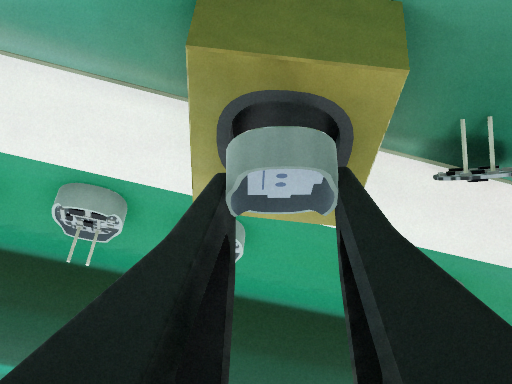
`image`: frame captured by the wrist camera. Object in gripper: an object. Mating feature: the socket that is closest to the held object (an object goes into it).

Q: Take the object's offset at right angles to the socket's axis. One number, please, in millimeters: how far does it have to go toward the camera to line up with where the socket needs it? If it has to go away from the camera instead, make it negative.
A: -11.3 mm

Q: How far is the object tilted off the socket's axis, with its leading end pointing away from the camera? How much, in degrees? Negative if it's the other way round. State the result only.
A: -14

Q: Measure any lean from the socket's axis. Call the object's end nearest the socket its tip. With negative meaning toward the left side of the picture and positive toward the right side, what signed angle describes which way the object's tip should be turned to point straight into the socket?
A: +6°

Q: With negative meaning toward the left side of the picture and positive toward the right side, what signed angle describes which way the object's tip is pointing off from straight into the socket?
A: -6°
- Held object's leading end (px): [280, 154]
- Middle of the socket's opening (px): [283, 146]
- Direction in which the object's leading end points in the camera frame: [-0.01, -0.93, 0.37]
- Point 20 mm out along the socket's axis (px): [278, 209]
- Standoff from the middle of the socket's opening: 12.4 mm
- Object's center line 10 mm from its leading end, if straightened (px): [277, 189]
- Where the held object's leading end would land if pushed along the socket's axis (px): [283, 116]
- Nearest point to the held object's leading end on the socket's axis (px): [280, 184]
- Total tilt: 15°
